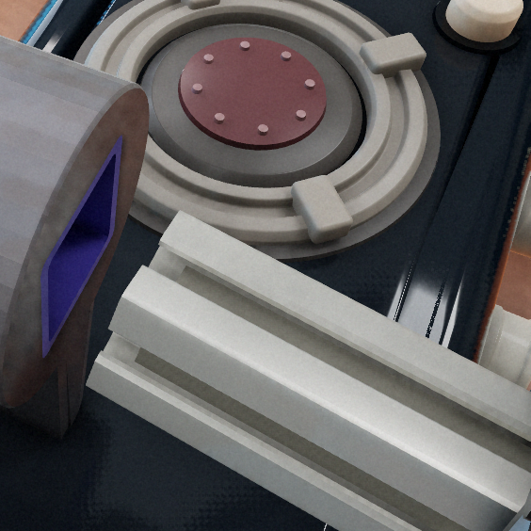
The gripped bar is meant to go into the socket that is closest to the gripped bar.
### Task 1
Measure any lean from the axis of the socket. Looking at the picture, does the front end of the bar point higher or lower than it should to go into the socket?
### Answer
higher

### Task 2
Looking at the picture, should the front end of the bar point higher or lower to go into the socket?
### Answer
lower

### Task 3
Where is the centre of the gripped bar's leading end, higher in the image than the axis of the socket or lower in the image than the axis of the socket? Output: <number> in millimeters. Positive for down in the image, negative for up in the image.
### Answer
3.7

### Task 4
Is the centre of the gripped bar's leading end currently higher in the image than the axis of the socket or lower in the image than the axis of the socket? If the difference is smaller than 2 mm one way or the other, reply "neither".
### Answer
Lower

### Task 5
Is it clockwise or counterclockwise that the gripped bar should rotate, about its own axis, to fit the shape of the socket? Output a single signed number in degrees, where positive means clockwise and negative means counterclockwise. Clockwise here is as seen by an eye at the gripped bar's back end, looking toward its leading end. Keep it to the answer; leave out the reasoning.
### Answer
-14

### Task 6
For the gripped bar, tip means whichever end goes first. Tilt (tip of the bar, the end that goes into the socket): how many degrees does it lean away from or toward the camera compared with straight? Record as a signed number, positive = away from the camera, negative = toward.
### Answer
-3°

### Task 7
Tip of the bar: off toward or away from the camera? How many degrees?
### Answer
Toward, 3°

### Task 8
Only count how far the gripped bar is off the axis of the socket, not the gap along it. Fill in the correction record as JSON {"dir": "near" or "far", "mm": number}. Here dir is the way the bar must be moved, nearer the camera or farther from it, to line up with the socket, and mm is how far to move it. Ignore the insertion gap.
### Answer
{"dir": "far", "mm": 1.9}

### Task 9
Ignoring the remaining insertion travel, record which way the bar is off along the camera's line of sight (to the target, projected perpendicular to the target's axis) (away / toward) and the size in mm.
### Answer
Toward, 1.9 mm
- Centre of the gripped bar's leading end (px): [132, 297]
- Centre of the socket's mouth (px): [81, 249]
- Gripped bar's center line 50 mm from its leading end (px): [459, 476]
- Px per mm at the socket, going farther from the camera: 1.5
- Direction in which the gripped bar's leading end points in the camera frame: [-0.86, -0.47, 0.20]
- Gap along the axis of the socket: 10.2 mm
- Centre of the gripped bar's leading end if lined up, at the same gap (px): [144, 275]
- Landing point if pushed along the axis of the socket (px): [69, 271]
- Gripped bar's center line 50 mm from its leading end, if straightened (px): [481, 442]
